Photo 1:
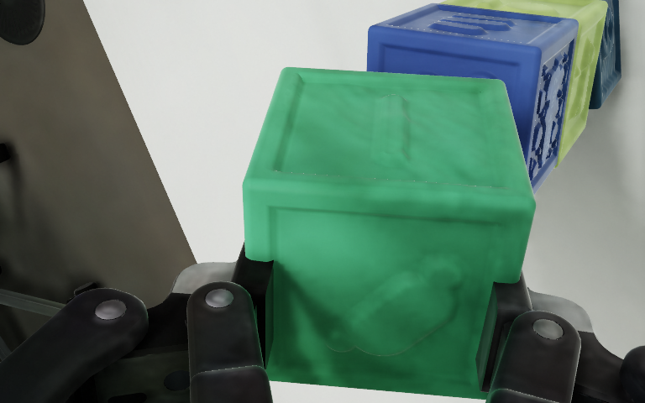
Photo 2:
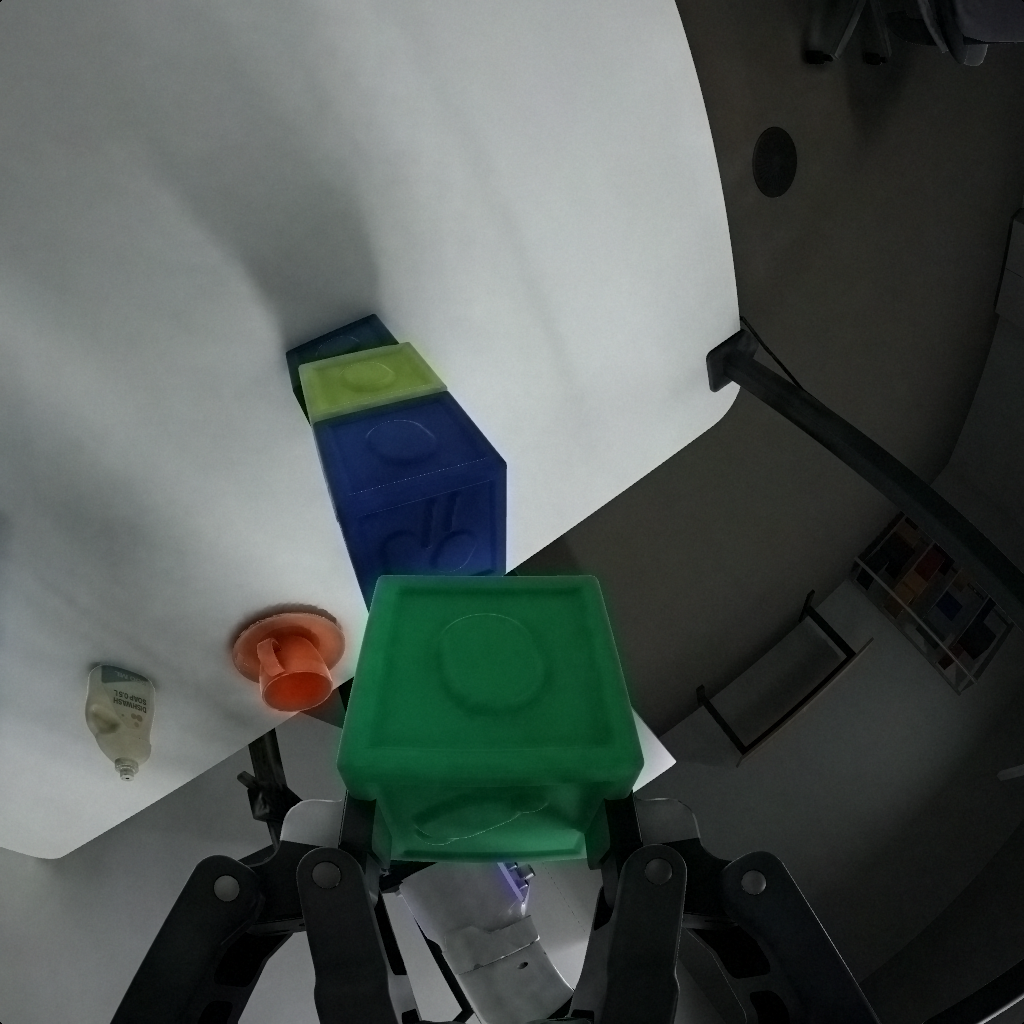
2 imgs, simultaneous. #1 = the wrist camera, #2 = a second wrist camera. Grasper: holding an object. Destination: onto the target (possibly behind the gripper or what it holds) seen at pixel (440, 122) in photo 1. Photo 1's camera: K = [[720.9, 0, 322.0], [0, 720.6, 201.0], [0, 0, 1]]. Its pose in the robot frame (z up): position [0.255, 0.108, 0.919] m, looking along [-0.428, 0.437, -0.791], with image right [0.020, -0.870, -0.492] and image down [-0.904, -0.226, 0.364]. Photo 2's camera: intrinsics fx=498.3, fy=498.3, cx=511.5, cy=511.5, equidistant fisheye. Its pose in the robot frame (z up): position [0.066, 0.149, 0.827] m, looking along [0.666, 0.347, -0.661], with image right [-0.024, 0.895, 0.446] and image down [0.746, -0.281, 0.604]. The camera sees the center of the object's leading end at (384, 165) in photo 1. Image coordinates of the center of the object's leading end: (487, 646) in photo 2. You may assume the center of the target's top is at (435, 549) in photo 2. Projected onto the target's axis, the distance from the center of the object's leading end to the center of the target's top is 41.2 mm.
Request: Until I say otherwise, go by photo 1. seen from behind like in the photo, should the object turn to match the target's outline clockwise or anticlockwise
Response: anticlockwise

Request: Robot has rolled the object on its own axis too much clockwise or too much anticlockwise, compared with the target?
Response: clockwise

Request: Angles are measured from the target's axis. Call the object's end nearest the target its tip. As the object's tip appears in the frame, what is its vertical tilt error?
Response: Tip tilted up

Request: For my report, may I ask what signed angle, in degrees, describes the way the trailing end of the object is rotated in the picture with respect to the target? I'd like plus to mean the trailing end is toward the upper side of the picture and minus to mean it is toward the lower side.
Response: -9.4°

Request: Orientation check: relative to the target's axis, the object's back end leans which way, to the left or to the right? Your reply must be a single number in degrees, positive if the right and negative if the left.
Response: +23.7

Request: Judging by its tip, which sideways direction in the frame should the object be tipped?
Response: Right
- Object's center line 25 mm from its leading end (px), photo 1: (382, 220)
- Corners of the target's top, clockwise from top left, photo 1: (366, 25), (541, 48), (515, 219), (359, 181)
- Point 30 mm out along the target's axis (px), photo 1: (401, 152)
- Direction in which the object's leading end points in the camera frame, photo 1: [0.09, -0.56, 0.82]
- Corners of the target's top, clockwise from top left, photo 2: (339, 512), (510, 462), (507, 576), (371, 623)
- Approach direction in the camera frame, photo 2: [-0.45, -0.60, 0.66]
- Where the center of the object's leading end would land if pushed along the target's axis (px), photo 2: (434, 549)
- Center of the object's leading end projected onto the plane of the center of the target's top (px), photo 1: (441, 121)

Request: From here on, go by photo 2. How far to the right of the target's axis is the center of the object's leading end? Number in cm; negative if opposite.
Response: 0.0

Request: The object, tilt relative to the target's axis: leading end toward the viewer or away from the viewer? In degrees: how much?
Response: 15.5 degrees away
